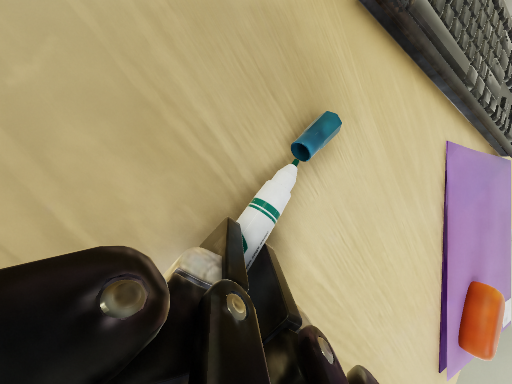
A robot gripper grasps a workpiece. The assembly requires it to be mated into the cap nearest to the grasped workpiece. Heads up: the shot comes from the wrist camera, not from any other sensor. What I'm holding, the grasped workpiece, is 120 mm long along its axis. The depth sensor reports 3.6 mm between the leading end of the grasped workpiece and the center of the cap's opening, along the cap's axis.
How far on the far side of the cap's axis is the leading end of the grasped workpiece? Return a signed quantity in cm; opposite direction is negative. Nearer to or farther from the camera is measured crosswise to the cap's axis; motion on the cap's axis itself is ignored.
0.17

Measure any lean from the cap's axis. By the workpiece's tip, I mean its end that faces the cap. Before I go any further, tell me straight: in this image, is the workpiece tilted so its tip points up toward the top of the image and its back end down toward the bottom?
Yes

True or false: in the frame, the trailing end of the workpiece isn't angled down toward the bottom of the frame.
False

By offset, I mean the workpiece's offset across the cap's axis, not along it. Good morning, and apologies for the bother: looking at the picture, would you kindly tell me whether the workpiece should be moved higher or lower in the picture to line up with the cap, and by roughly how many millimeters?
Higher, by 2.3 mm

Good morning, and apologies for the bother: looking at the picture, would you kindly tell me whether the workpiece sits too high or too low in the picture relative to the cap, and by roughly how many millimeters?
Too low, by 2.3 mm
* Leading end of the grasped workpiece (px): (298, 159)
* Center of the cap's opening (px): (300, 152)
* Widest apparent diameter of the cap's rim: 21 px
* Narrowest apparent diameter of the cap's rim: 14 px
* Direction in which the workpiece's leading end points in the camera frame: [0.55, -0.77, 0.33]
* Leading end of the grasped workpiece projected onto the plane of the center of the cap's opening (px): (301, 156)
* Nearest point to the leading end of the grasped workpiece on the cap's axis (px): (296, 155)
